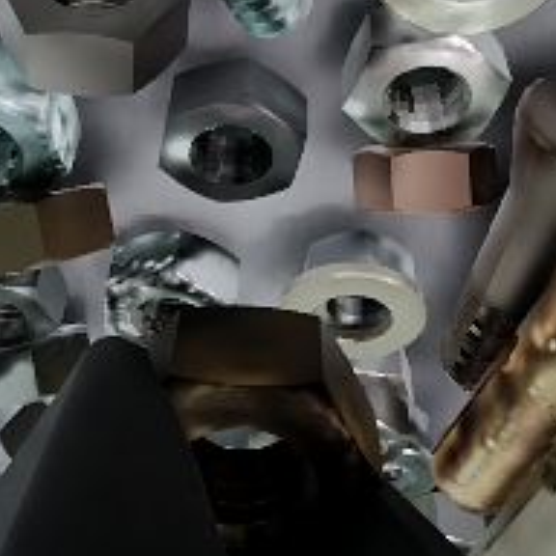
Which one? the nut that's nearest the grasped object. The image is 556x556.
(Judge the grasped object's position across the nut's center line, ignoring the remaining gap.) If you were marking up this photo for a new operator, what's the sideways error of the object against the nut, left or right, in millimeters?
Right, 2.4 mm
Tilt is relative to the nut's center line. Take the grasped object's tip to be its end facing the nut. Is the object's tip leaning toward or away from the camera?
It's leaning away from the camera.
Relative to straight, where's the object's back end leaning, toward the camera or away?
It's leaning toward the camera.
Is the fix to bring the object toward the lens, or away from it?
Away from the lens, 2.8 mm.
